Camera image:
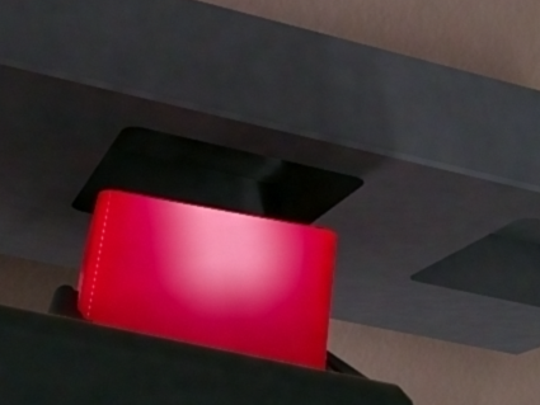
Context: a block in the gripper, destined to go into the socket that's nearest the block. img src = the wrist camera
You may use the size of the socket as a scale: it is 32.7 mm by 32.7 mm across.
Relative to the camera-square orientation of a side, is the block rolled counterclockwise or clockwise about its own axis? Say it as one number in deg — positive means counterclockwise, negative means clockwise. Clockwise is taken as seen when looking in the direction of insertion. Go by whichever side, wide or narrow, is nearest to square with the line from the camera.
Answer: -7
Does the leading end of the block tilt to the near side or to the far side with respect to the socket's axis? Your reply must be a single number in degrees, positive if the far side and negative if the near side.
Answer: -3
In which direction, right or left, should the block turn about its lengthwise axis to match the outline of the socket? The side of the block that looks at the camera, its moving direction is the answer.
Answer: Right
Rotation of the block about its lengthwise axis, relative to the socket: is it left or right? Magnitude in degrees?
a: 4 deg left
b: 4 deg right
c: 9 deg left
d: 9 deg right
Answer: c
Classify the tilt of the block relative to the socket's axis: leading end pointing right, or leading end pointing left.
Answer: Right
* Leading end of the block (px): [201, 241]
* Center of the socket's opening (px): [208, 195]
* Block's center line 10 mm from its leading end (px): [191, 313]
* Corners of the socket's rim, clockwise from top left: [125, 123], [370, 180], [273, 251], [68, 208]
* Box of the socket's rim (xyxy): [68, 123, 370, 251]
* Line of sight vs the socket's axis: 68 deg
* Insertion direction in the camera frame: [0.10, -0.89, 0.44]
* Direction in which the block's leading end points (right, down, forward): [0.14, -0.91, 0.39]
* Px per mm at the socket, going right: 7.2
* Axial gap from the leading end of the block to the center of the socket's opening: 6.8 mm
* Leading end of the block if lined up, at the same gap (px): [204, 241]
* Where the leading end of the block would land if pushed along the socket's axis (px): [205, 195]
